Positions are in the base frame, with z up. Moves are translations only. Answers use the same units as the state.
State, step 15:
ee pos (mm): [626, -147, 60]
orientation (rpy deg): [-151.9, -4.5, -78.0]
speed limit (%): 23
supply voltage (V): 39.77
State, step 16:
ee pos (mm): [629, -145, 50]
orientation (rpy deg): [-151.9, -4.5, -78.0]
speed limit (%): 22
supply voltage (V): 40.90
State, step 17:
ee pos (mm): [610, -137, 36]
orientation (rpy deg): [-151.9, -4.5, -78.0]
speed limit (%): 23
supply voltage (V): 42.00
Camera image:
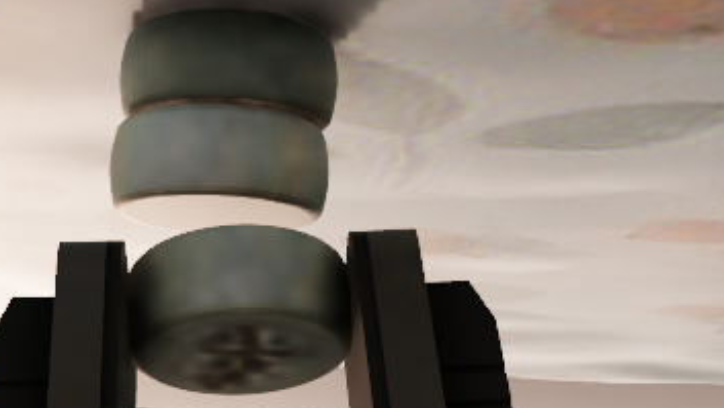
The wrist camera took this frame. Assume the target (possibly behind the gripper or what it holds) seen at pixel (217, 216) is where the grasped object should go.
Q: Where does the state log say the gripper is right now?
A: [610, -137, 36]

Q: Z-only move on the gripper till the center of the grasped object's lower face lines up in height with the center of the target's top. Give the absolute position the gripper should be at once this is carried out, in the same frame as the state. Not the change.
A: [610, -137, 29]
